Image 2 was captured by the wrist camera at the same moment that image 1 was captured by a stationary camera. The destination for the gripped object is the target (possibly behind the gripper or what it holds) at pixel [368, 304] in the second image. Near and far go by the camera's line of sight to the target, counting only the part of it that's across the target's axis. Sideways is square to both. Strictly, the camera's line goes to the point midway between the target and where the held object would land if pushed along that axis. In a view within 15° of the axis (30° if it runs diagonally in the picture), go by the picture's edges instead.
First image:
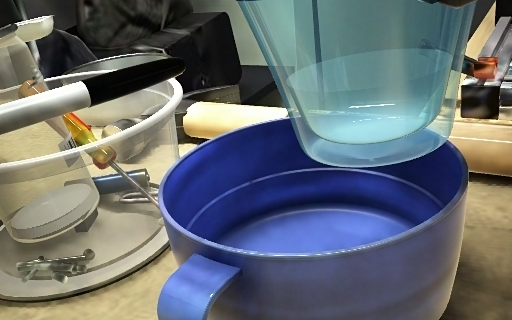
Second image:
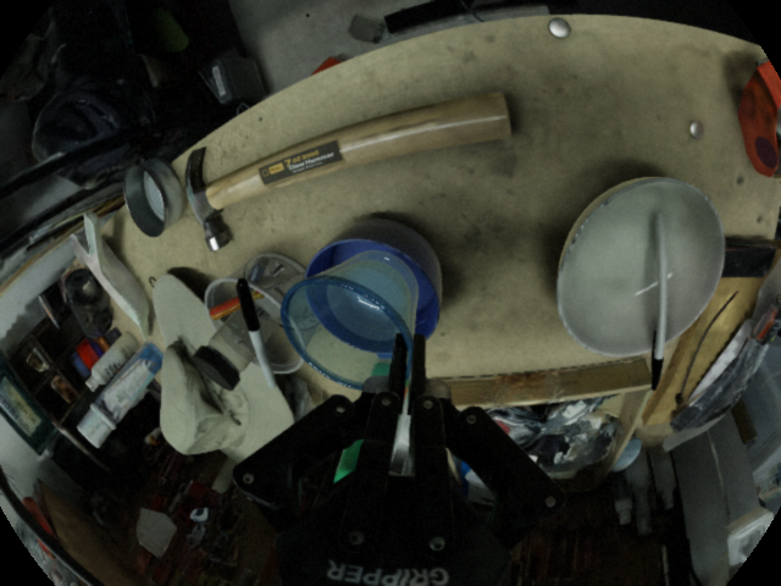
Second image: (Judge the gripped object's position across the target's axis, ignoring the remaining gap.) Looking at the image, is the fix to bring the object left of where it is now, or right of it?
The fix is to bring it left.
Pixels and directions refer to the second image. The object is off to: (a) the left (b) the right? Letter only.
b
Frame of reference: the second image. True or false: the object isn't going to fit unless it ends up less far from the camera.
False
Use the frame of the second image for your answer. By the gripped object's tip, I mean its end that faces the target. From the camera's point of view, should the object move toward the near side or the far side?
Toward the far side.
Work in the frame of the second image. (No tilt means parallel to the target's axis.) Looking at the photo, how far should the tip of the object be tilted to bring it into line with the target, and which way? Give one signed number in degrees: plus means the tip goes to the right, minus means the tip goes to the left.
-5°
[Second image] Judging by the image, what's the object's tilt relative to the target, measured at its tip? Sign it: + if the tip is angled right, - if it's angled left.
5°
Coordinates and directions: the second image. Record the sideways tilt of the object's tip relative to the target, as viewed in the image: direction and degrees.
Right, 5°
